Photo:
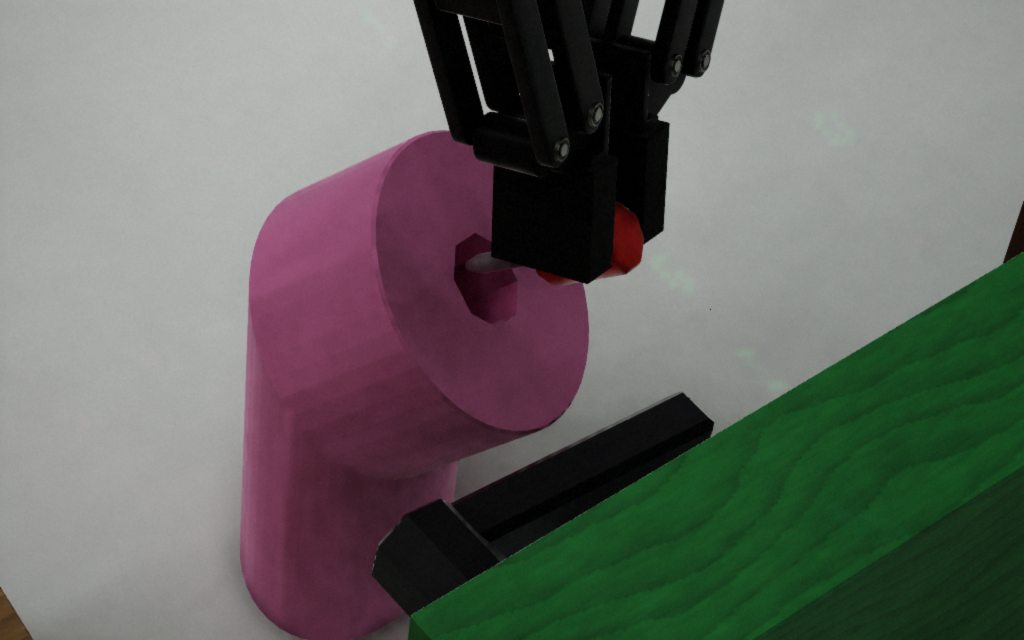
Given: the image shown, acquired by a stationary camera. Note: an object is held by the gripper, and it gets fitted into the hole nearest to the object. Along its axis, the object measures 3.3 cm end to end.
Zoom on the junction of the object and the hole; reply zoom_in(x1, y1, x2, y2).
zoom_in(350, 0, 770, 420)
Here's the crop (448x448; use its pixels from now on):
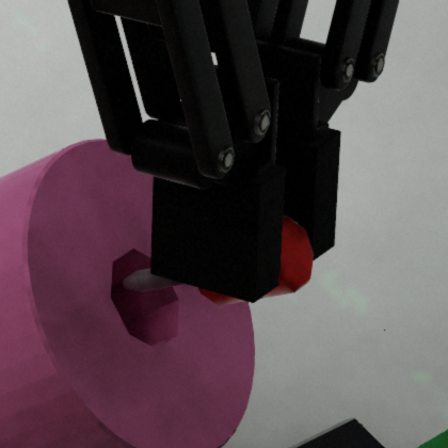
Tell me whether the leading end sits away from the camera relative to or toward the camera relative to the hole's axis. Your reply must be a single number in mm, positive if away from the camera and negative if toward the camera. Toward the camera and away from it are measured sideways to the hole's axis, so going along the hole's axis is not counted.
-7.9
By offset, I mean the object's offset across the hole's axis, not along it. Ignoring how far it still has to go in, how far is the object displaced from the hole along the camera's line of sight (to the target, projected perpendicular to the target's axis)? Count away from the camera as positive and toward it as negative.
-7.9 mm
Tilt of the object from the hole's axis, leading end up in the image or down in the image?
Up
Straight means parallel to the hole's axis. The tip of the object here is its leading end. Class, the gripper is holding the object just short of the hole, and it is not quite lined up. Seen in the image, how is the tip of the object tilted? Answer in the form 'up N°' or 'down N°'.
up 10°
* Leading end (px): x=124, y=284
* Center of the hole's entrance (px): x=145, y=298
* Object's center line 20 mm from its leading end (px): x=226, y=265
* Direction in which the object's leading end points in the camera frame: [-0.79, 0.13, 0.60]
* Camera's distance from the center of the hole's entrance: 49.1 cm
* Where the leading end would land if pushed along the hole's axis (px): x=109, y=290
